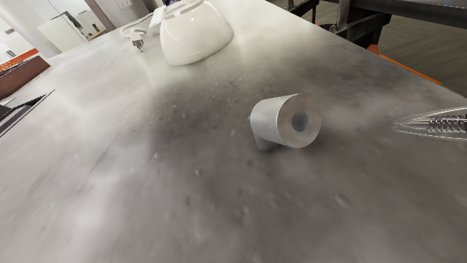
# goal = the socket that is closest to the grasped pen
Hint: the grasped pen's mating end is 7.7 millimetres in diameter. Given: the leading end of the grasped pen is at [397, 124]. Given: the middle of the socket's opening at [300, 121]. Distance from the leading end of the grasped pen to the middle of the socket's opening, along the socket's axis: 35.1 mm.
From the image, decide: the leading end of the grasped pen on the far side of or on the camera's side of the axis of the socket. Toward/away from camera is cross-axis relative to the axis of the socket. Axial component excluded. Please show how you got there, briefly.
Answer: Leading end at [397, 124], socket at [300, 121]
Gap along the axis ≈ 35.1 mm
Pushed straight in, it lands at [304, 120]
Its miss has a component of 4.1 px away from the camera
Scale that way ≈ 1.76 px/mm
Offset = 4.1 / 1.76 = 2.3 mm
Answer: Far side
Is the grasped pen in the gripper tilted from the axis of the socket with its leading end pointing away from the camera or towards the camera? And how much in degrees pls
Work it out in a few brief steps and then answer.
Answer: Leading end at [397, 124]
10 mm back along its center line: [456, 123]
If it were straight, that would be at [455, 127]
The difference has a component of 1.4 px away from the camera
At about 2.5 px/mm, that's 1.4 / 2.5 = 0.6 mm
Its rear end leans asin(0.6 / 10) = 3° that way, so its leading end points towards the camera
Answer: Towards, 3°
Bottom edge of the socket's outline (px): [299, 131]
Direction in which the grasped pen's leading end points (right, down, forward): [-0.36, -0.01, 0.93]
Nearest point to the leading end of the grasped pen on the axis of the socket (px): [391, 127]
